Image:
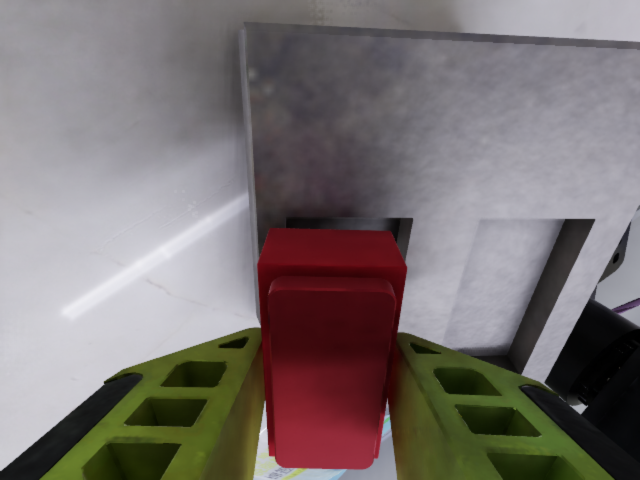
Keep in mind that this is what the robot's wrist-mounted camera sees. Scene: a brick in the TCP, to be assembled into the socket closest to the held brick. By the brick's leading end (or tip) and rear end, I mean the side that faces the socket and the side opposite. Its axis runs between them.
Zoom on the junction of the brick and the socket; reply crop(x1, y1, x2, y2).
crop(130, 40, 520, 430)
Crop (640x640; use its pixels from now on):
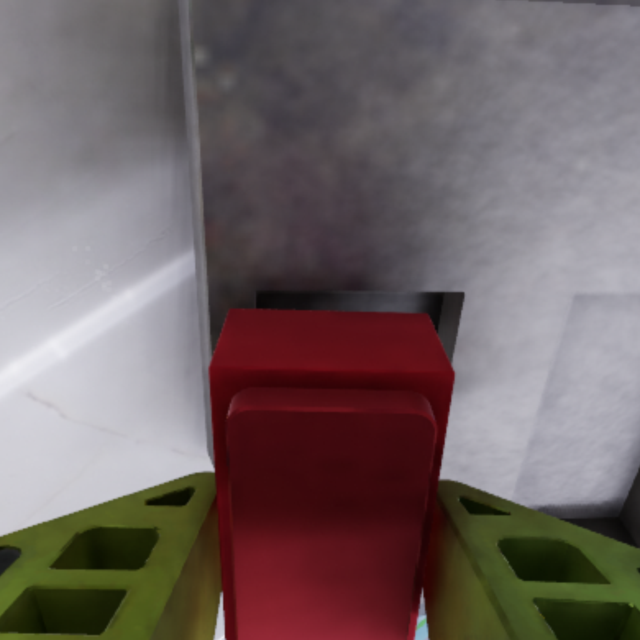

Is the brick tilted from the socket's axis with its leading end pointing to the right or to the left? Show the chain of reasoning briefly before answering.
Leading end at (322, 470)
20 mm back along its center line: (323, 557)
If it were straight, that would be at (333, 563)
The difference has a component of 8.3 px to the left
At about 6.59 px/mm, that's 8.3 / 6.59 = 1.3 mm
Its rear end leans asin(1.3 / 20) = 4° that way, so its leading end points to the right
Answer: Right

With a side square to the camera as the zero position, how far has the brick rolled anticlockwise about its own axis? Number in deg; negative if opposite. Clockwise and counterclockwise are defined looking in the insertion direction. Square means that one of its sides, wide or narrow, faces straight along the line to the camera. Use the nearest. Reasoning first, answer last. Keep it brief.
Across its leading end, its midline runs from (235, 468) to (409, 472)
Square to the camera, that would run from (235, 472) to (409, 469)
So it's rolled about 3° clockwise
Answer: -3

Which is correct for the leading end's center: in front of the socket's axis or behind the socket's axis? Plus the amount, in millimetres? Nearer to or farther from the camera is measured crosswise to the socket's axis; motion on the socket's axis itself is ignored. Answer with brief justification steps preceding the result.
Leading end at (322, 470), socket at (347, 446)
Gap along the axis ≈ 9.1 mm
Pushed straight in, it lands at (318, 438)
Its miss has a component of 12.3 px toward the viewer
Scale that way ≈ 3.87 px/mm
Offset = 12.3 / 3.87 = 3.2 mm
Answer: 3.2 mm in front

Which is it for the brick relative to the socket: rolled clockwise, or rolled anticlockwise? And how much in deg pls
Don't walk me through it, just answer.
1 degree anticlockwise

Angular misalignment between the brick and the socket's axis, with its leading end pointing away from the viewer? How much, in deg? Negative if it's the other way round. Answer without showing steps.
5

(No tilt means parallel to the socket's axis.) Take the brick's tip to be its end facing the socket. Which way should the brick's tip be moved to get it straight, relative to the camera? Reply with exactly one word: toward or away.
toward

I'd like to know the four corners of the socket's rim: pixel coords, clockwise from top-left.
(254, 290), (465, 291), (414, 558), (257, 563)

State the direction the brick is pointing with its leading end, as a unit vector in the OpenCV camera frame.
[0.00, -0.43, 0.90]

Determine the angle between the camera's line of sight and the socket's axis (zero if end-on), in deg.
42
